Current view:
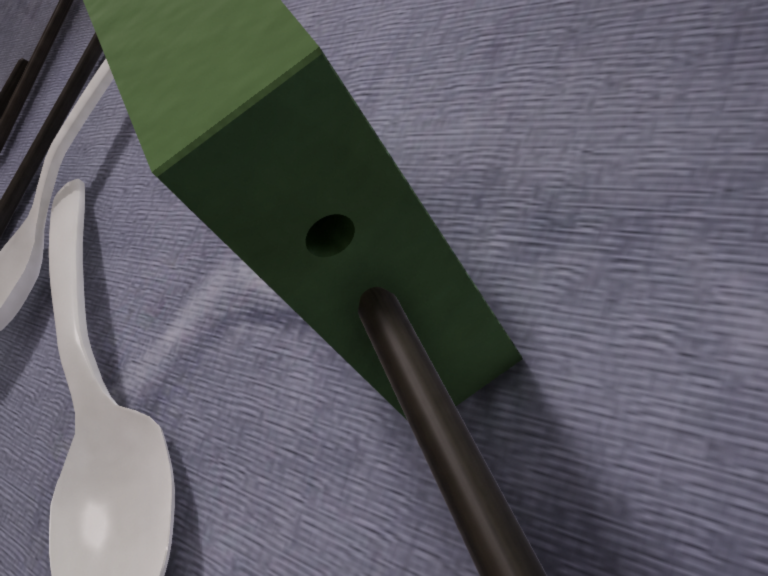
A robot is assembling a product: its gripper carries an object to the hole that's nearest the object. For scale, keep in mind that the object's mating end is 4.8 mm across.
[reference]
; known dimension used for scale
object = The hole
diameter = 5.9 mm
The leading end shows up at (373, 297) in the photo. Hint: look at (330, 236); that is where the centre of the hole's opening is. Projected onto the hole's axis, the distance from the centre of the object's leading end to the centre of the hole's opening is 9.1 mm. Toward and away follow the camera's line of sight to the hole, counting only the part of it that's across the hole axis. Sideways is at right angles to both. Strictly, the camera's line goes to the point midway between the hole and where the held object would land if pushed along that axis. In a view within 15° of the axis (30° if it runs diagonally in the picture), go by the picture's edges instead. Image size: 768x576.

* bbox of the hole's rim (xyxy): [305, 214, 354, 257]
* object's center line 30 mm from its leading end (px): (493, 536)
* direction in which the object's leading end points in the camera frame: [-0.34, -0.64, 0.69]
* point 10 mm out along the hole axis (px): (364, 291)
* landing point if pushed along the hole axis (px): (342, 248)
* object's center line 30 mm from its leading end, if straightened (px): (517, 527)

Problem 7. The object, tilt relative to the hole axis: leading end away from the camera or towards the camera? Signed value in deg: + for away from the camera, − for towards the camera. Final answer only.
2

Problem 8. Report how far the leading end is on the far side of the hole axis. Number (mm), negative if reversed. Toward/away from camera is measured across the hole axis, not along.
2.6

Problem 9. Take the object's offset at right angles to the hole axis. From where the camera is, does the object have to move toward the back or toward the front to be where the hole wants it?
front

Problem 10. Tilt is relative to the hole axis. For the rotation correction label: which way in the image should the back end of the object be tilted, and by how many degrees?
Right, 4°

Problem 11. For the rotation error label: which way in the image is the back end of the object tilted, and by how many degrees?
Left, 4°
